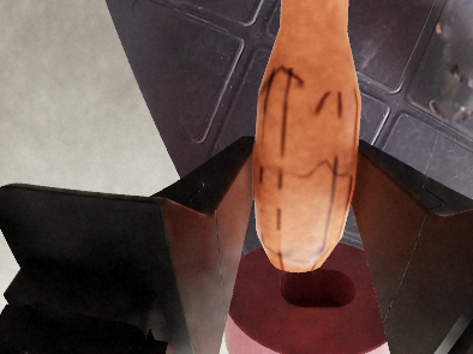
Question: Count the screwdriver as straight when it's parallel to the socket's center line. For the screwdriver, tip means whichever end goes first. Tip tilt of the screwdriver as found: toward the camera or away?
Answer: As found, the tip is tilted 9.8° away from the camera.
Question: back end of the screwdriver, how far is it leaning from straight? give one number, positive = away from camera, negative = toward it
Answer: -9.8°
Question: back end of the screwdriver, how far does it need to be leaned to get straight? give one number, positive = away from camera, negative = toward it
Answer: +9.8°
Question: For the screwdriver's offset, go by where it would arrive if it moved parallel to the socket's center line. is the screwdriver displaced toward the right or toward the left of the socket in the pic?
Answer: toward the left
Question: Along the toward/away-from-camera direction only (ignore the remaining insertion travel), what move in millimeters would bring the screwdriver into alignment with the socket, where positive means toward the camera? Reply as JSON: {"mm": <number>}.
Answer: {"mm": -9.1}
